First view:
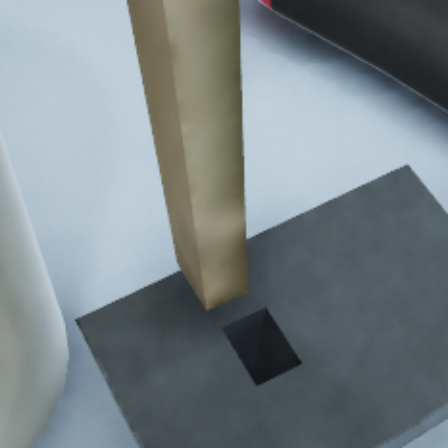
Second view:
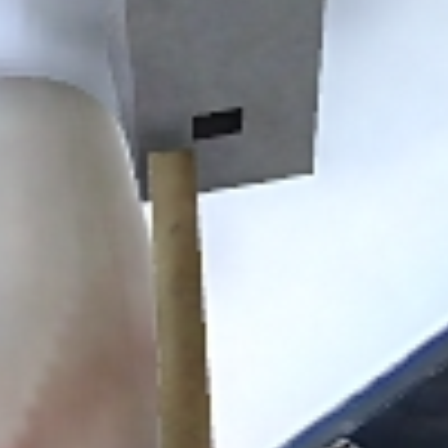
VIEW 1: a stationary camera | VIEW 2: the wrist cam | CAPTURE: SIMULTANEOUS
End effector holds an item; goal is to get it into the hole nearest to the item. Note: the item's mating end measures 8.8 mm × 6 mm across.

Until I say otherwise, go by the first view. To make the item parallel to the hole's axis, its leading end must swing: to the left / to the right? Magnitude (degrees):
5° left
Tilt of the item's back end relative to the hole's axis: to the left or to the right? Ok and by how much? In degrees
5° left
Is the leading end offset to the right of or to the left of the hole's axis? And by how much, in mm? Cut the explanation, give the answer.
7.5 mm left
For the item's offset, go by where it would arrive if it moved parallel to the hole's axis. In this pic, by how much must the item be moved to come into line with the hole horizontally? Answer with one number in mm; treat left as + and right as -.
-7.5 mm
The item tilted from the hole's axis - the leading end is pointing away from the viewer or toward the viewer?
Toward
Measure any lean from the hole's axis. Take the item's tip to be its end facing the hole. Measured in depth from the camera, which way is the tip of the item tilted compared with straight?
Toward the camera
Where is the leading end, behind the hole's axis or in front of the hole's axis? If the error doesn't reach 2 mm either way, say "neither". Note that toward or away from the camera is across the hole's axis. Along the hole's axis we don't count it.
Behind
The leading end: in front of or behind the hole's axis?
Behind
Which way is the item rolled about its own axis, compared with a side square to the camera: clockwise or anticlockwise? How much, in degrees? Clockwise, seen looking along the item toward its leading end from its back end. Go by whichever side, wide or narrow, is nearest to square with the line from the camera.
23° anticlockwise
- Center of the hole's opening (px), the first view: [261, 345]
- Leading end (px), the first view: [212, 278]
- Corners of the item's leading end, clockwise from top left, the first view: [177, 264], [216, 246], [247, 292], [207, 311]
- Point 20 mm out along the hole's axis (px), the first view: [275, 277]
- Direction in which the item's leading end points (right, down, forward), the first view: [-0.01, 0.52, 0.86]
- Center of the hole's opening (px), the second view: [217, 124]
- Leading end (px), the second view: [171, 160]
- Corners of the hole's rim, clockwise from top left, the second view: [191, 116], [243, 107], [242, 132], [192, 141]
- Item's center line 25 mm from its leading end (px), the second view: [177, 266]
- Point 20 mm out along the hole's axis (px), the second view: [239, 204]
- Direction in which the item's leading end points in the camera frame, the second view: [0.00, -0.84, 0.55]
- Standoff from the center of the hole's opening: 5.1 mm
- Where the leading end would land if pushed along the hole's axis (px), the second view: [166, 141]
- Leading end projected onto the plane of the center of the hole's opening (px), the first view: [212, 295]
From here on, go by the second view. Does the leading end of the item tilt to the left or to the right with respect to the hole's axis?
Right
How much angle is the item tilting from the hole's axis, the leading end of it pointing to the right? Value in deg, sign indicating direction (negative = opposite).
8
